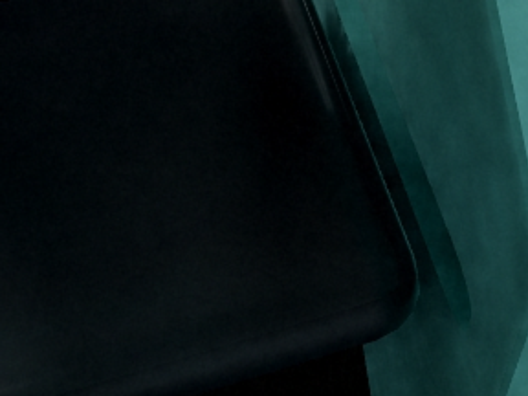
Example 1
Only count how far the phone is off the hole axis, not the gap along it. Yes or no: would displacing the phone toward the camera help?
Yes
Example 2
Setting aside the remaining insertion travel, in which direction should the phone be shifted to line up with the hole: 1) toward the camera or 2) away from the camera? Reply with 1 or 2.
1
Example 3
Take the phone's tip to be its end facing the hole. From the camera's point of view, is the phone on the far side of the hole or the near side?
The far side
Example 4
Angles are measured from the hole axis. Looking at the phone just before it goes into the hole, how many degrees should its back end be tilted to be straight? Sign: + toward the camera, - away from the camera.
+6.3°
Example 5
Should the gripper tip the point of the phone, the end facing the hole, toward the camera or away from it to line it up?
Away from it
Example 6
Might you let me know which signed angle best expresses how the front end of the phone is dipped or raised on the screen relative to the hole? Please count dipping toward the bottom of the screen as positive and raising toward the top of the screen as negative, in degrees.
-7.5°
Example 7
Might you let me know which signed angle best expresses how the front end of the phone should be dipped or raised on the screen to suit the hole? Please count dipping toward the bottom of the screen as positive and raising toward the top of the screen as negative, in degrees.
+7.5°
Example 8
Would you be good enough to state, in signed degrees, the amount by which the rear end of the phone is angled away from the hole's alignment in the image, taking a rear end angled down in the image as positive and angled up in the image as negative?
+7.5°
